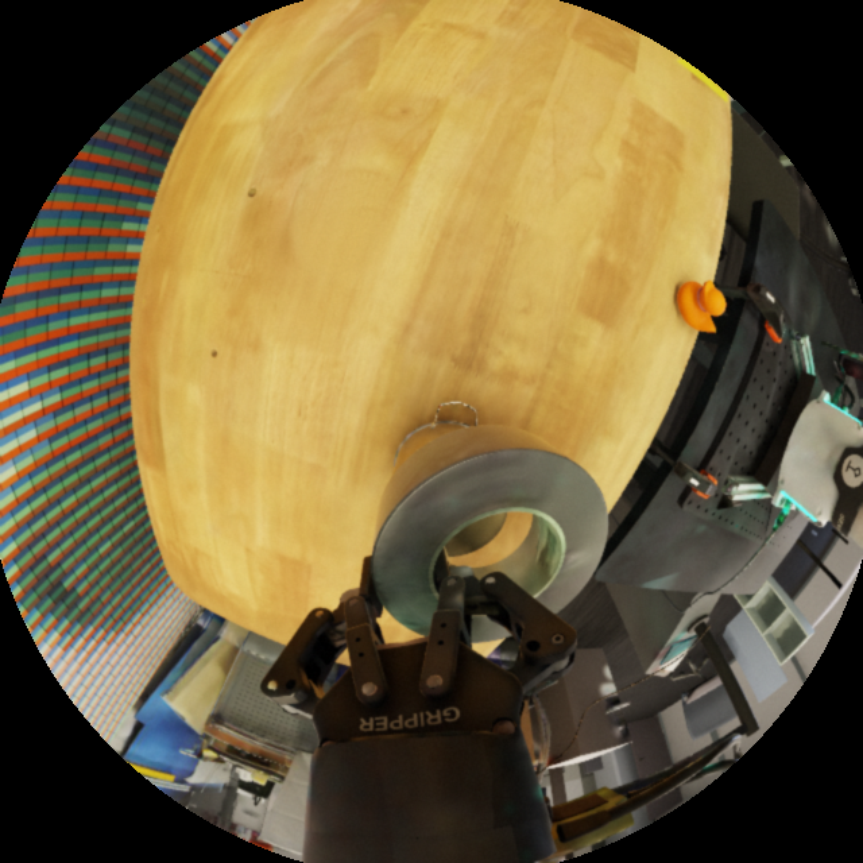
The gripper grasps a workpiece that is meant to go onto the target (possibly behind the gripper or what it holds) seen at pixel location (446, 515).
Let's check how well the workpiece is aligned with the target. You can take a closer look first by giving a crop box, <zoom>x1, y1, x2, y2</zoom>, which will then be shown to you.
<zoom>300, 400, 590, 690</zoom>
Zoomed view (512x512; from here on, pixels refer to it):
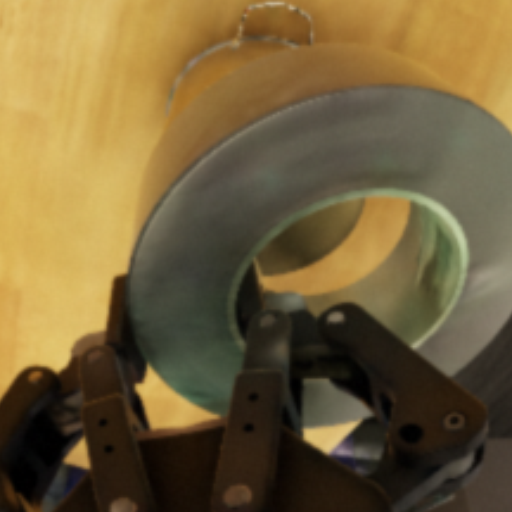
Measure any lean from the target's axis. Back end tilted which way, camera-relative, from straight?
Toward the camera.
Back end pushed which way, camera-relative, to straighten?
Away from the camera.
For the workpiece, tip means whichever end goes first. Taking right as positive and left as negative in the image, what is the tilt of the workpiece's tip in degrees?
-8.0°
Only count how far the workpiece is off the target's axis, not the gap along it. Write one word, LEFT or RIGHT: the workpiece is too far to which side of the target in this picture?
RIGHT
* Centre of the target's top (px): [257, 202]
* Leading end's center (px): [320, 221]
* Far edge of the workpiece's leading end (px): [326, 345]
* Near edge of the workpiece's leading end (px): [305, 44]
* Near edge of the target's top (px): [246, 106]
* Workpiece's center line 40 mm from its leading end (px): [348, 285]
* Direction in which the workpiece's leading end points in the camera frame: [-0.09, -0.26, 0.96]
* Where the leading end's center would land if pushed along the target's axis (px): [316, 196]
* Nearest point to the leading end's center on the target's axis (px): [258, 227]
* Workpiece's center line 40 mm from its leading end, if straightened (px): [331, 297]
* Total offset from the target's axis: 23.9 mm
